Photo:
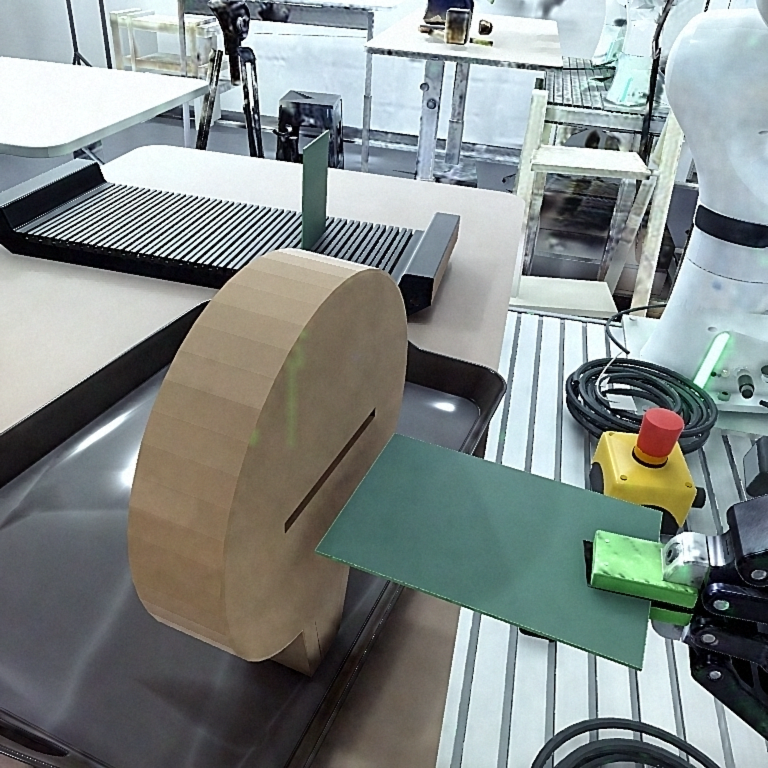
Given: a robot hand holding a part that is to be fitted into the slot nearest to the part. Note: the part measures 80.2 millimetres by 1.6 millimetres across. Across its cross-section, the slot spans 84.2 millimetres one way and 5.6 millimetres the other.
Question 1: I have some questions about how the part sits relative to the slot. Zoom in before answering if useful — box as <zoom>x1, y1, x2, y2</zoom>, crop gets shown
<zoom>160, 200, 610, 650</zoom>
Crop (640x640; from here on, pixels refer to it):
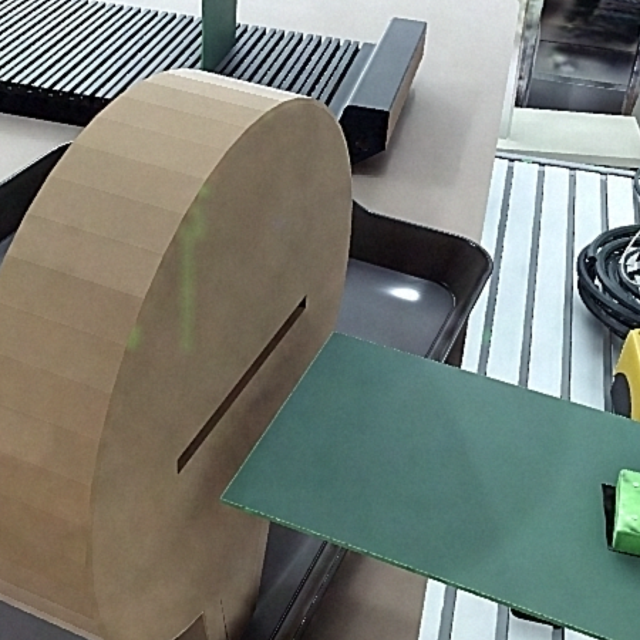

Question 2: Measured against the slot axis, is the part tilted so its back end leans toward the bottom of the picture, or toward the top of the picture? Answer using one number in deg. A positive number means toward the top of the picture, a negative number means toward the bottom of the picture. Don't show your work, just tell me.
+1

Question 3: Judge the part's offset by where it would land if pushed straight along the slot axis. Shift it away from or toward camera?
Toward

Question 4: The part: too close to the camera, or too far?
Too far

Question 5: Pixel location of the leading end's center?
(282, 407)

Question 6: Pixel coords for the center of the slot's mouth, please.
(248, 375)

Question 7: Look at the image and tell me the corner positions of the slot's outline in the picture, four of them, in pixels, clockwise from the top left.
(306, 294), (305, 308), (177, 475), (177, 460)

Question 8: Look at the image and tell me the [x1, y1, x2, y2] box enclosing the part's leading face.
[219, 330, 333, 502]

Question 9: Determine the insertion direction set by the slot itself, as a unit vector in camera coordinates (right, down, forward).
[-0.92, -0.27, 0.29]

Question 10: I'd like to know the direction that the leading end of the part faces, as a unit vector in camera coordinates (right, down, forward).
[-0.92, -0.25, 0.30]

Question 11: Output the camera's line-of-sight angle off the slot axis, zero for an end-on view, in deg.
71 deg

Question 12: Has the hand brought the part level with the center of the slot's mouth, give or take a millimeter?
No

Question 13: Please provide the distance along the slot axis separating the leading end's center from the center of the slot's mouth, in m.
0.0110 m

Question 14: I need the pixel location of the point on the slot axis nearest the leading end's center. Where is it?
(282, 386)

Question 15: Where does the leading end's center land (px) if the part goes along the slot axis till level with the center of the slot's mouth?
(248, 396)

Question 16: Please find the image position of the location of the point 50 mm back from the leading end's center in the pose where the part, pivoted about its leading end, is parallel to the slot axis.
(443, 463)

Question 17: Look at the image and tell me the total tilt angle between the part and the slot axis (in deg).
1 deg
